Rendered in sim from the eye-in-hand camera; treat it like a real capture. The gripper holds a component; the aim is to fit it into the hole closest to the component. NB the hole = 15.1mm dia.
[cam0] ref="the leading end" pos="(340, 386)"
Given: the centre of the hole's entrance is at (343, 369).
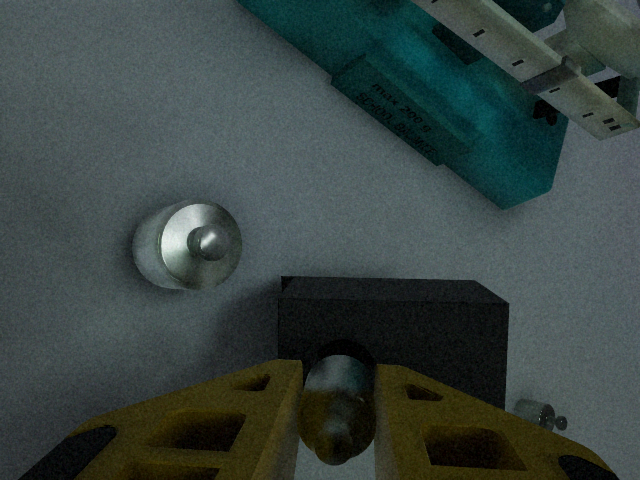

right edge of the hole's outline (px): (374, 372)
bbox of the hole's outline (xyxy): [312, 339, 374, 399]
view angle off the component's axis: 26.1 degrees
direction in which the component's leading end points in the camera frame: [0.09, -0.16, 0.98]
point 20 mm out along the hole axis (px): (340, 403)
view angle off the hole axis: 19.4 degrees
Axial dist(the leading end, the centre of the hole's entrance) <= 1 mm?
no
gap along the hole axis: 17.6 mm
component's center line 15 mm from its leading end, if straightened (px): (337, 418)
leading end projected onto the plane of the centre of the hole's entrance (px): (342, 359)
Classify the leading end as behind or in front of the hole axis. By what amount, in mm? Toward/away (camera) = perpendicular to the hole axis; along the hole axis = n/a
2.6 mm in front
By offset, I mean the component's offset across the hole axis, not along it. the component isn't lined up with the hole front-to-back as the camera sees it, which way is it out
forward, toward the camera
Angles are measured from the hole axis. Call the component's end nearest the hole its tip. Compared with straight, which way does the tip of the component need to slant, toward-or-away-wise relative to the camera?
Away from the camera
